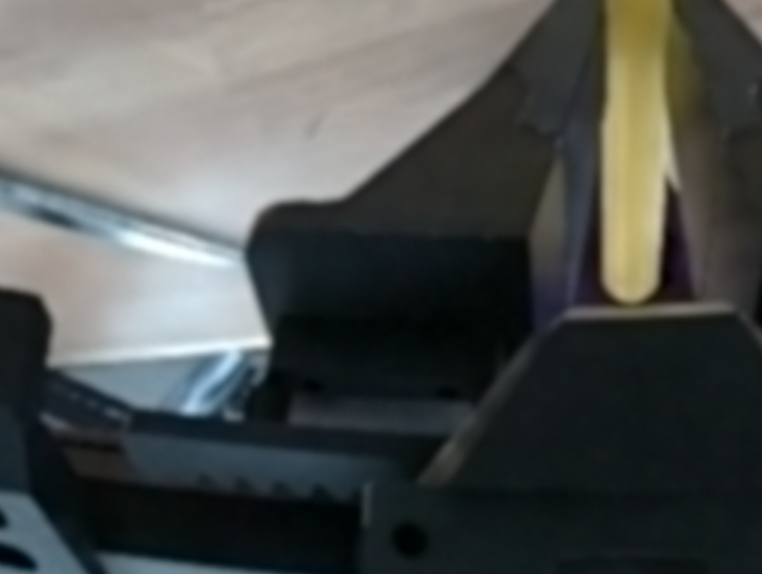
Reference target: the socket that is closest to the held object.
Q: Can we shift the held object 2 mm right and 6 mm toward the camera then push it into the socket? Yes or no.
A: No. That move goes the wrong way. Swing the held object's tail end 3 degrees right and 15 degrees toward the camera, pivoting on its leading end. Shift the held object 2 mm right and 6 mm away from the camera. Then push it straight in.
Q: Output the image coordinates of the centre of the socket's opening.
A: (645, 256)
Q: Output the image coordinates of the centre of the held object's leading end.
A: (630, 283)
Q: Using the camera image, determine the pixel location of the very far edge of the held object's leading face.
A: (633, 264)
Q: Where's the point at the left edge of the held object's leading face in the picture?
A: (605, 281)
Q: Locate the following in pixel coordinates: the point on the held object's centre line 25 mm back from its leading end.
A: (633, 193)
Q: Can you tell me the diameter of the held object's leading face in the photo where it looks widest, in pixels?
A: 51 px
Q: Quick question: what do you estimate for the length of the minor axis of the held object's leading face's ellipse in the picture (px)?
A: 40 px
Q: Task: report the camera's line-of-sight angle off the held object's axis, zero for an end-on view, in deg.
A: 37 degrees
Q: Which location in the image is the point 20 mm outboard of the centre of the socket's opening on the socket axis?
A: (651, 210)
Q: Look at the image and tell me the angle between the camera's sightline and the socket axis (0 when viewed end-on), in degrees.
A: 23 degrees
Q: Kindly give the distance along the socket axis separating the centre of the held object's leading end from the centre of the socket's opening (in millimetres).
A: 1 mm
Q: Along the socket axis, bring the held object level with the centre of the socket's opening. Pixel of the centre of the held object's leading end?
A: (630, 286)
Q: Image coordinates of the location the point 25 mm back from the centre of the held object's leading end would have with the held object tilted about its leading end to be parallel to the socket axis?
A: (636, 227)
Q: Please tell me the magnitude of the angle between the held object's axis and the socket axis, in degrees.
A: 15 degrees
